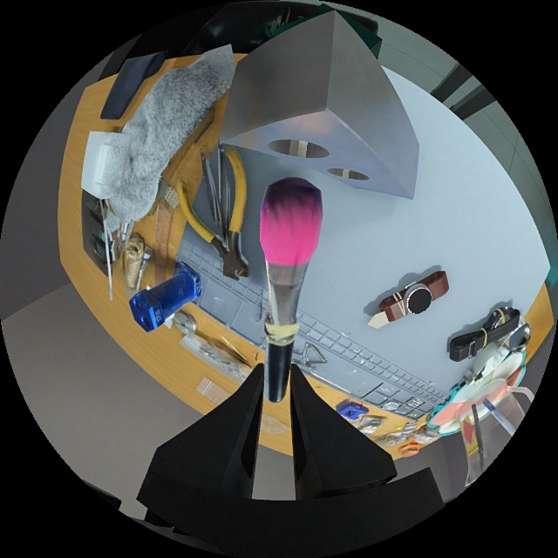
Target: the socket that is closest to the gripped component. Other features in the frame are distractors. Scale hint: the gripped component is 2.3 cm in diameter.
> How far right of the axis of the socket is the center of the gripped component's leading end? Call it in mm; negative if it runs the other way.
+0.1
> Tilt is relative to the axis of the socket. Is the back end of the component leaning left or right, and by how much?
Right, 4°
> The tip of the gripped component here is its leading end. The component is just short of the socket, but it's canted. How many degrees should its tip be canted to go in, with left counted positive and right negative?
-4°
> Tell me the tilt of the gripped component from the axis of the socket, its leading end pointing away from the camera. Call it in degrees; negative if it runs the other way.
+1
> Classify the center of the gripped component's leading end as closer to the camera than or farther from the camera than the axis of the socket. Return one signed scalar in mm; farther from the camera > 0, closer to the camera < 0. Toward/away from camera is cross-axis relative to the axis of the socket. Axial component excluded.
-4.6
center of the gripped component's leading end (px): [294, 178]
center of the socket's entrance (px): [298, 149]
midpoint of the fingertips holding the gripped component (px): [277, 371]
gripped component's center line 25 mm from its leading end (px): [289, 244]
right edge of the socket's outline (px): [329, 155]
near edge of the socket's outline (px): [299, 140]
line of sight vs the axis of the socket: 74 deg
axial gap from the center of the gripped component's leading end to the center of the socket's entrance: 12.7 mm
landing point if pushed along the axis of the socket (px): [299, 146]
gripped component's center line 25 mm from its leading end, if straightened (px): [284, 243]
